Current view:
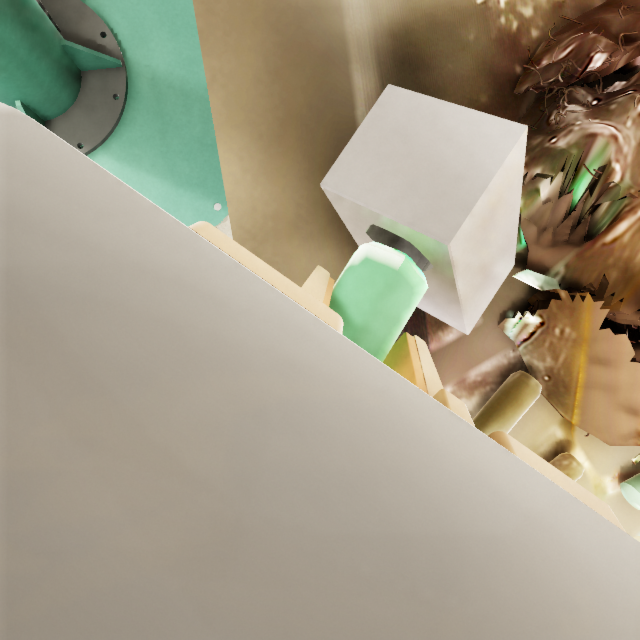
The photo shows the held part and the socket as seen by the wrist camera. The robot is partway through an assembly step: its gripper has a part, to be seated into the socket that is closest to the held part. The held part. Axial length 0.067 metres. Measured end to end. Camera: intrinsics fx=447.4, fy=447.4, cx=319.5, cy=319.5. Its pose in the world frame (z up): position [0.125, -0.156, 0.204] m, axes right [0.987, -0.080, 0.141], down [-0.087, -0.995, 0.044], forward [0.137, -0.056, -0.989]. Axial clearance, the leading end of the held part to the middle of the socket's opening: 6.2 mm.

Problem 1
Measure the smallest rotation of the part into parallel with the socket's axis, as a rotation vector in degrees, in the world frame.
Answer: [8, -7, 1]
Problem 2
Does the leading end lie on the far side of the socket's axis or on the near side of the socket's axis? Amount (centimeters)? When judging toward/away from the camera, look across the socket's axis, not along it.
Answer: 0.91 cm to the near side
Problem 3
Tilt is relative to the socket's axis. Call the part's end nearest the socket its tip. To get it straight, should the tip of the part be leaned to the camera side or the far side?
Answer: Lean it 11° to the camera side.
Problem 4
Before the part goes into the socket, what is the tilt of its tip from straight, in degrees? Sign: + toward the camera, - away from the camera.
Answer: -11°
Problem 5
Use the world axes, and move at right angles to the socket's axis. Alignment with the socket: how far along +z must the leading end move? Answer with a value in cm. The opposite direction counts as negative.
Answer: -0.92
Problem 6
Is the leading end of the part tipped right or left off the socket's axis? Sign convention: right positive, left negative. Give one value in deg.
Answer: -2
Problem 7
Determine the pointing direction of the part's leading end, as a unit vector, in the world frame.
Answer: [0.62, 0.76, -0.19]
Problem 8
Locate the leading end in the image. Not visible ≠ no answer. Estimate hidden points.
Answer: (395, 262)
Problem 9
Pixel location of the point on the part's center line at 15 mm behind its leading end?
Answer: (369, 303)
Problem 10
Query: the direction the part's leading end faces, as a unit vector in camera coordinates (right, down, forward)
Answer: [0.53, -0.82, 0.23]
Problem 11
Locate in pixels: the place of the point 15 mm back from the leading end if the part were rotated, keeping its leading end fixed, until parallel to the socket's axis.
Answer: (366, 304)
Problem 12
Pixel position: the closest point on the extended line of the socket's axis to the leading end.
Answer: (387, 265)
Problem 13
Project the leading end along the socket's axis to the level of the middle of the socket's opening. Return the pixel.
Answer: (406, 244)
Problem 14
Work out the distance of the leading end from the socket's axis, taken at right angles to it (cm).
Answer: 0.92
